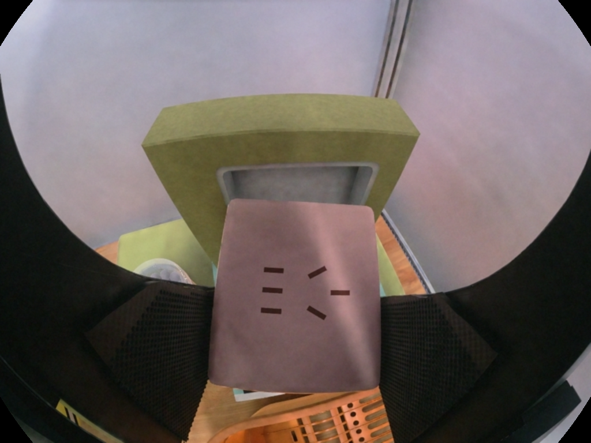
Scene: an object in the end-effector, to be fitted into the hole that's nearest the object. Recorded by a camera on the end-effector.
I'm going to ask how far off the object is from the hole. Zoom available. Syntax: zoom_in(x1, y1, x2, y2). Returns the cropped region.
zoom_in(160, 103, 500, 443)
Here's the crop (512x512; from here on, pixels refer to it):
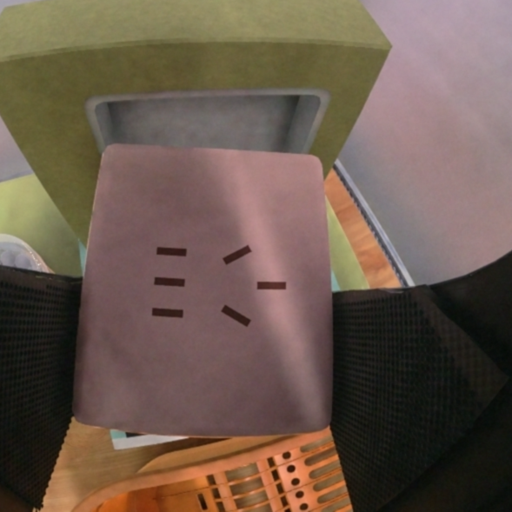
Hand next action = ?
Swing the object's tail end 7° right and 7° closer to the camera, pivoting on its leading end. Move the object 3.7 mm closer to the camera. Then slide it straight in.
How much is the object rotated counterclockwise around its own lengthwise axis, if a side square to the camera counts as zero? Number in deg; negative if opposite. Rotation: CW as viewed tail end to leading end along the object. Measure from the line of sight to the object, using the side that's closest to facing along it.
-2
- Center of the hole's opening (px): (207, 162)
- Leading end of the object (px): (208, 187)
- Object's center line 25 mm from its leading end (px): (206, 262)
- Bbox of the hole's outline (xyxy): [91, 94, 324, 210]
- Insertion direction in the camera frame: [-0.08, -0.84, 0.54]
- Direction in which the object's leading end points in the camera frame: [0.04, -0.90, 0.43]
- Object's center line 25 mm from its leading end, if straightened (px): (215, 259)
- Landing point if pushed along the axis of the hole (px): (207, 168)
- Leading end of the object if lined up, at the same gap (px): (209, 182)
